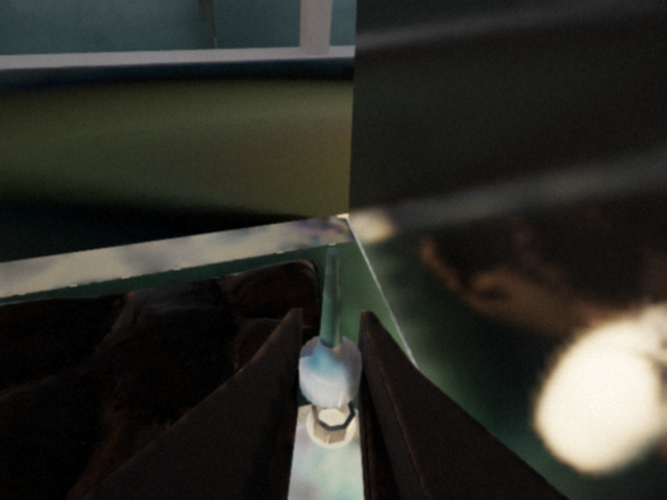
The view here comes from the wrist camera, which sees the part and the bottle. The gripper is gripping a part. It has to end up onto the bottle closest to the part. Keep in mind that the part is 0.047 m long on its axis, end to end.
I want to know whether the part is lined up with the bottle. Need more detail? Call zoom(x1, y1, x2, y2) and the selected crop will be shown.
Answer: zoom(180, 260, 420, 500)
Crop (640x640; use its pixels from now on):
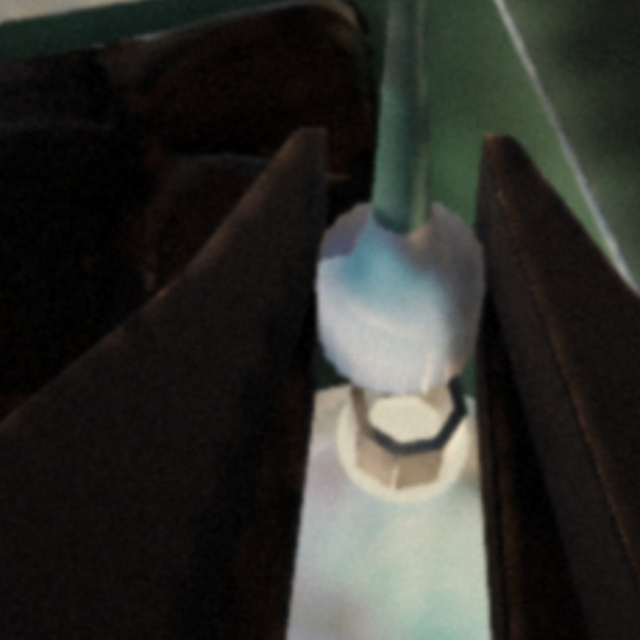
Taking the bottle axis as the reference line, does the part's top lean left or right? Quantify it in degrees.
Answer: 3° left
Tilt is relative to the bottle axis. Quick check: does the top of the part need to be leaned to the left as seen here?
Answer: No.
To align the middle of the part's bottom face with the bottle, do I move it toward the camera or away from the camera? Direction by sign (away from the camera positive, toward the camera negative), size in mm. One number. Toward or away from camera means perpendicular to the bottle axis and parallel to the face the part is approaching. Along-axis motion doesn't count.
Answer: -1
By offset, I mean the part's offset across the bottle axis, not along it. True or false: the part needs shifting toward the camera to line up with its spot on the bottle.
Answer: True
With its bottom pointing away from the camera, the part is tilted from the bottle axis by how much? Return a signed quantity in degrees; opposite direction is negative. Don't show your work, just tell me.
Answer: 1
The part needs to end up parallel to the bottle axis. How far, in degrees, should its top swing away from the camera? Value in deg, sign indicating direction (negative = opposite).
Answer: 1
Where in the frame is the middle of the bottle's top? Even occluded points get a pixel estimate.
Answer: (408, 399)
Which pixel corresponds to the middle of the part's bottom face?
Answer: (399, 320)
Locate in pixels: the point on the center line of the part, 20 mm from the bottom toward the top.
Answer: (401, 198)
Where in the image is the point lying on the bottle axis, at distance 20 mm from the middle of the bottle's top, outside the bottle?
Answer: (425, 293)
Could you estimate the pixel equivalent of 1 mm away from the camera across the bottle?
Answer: 9.0
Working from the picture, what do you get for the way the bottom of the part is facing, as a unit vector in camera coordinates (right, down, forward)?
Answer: [-0.02, 0.73, 0.68]
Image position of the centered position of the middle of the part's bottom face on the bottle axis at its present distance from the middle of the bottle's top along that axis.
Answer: (418, 337)
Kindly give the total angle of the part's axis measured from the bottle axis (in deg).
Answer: 4
